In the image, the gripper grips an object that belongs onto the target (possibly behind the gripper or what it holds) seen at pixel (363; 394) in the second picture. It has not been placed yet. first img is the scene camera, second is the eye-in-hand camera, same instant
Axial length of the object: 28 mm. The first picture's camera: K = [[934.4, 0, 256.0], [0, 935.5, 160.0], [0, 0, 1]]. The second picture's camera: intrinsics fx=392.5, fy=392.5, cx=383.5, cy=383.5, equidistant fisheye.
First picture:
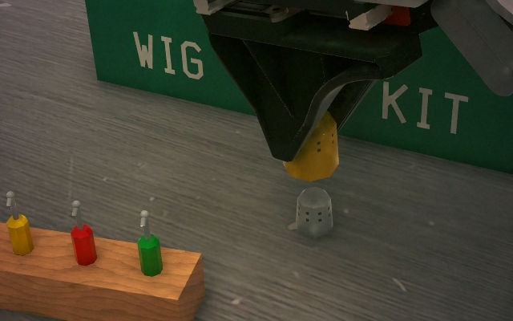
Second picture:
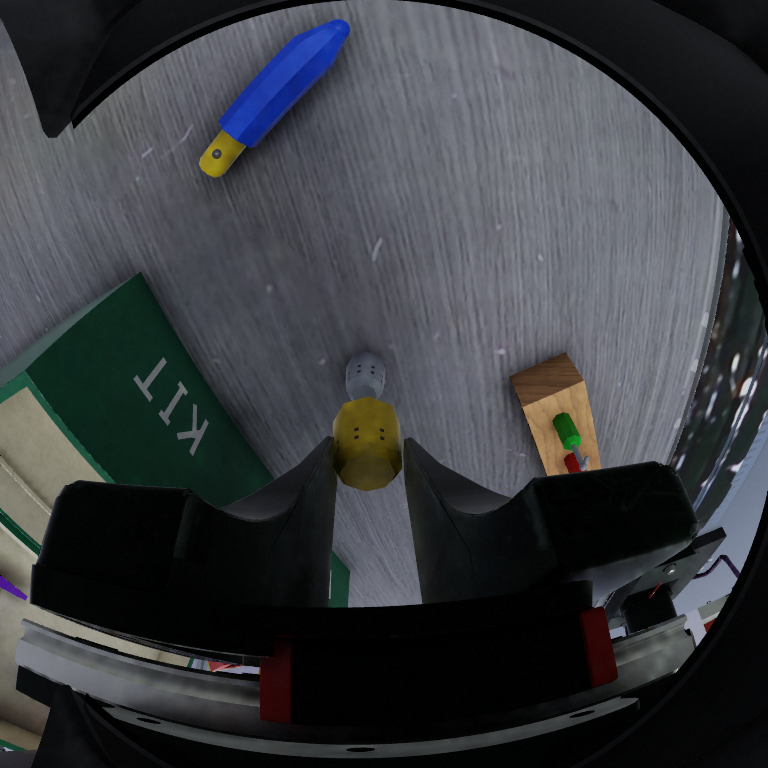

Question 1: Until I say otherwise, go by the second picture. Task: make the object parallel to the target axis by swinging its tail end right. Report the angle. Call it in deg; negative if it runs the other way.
-3
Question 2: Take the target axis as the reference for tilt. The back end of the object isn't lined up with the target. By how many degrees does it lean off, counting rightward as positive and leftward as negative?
+3°
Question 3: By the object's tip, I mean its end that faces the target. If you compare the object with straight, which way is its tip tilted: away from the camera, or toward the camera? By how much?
Away from the camera, 2 degrees
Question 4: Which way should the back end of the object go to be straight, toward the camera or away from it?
Away from the camera, by 2°.
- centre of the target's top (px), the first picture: (314, 193)
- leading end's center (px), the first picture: (310, 164)
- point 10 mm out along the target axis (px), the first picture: (313, 176)
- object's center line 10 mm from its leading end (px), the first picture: (310, 148)
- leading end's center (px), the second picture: (366, 422)
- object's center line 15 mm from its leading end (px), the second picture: (367, 448)
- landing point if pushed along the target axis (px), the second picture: (368, 395)
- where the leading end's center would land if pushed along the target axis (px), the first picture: (311, 194)
